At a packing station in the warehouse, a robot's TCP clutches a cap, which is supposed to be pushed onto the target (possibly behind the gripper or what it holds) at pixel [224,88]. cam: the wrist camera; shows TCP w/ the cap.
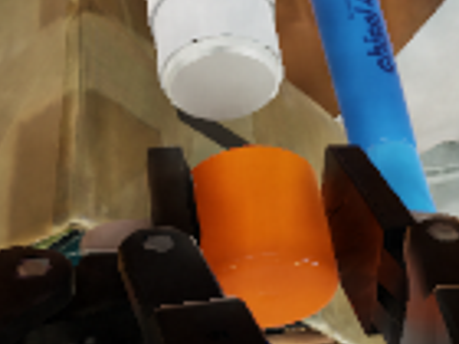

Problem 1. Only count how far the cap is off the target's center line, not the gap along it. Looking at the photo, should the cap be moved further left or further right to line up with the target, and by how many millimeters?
Further left, 2.2 mm
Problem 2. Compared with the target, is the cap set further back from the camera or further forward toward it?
Further back
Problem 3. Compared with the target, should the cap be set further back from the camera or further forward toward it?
Further forward
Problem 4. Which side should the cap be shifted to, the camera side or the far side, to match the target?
The camera side, 14.6 mm.
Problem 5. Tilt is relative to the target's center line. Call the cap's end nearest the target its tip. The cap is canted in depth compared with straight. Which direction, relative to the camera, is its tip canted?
Away from the camera
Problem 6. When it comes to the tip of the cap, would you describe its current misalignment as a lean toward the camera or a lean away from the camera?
Away
